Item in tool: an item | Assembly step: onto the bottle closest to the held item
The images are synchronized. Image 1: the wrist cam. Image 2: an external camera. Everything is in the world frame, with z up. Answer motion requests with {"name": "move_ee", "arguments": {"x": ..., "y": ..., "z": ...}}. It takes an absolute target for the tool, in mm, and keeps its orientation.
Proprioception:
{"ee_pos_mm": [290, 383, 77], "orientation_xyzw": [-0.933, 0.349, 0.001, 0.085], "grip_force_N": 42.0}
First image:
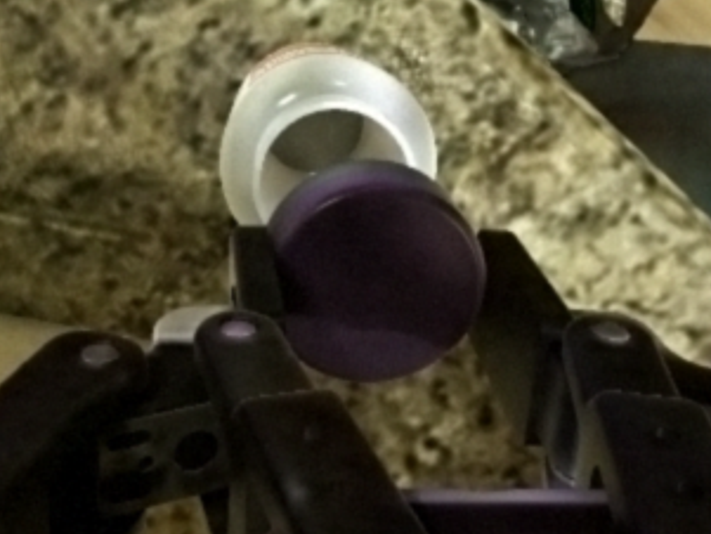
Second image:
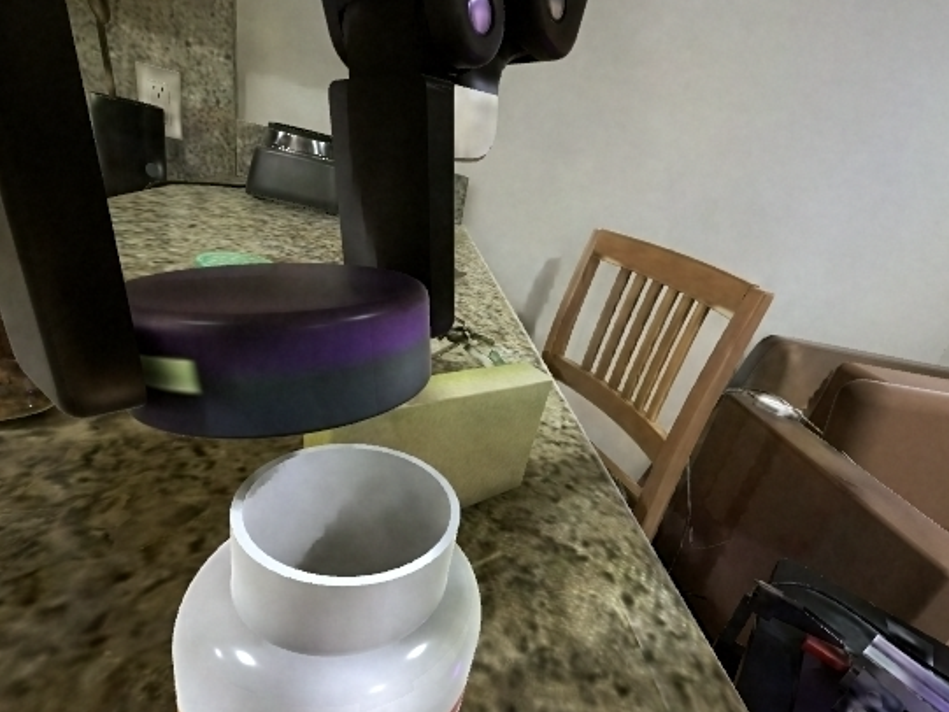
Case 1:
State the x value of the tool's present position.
290 mm
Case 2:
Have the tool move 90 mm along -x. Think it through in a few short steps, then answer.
Now at [290, 383, 77]
Move by [-90, 0, 0]
x: 290 - 90 = 200
y: 383 + 0 = 383
z: 77 + 0 = 77
Answer: {"name": "move_ee", "arguments": {"x": 200, "y": 383, "z": 77}}
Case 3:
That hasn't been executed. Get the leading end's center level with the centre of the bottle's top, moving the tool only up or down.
{"name": "move_ee", "arguments": {"x": 290, "y": 383, "z": 59}}
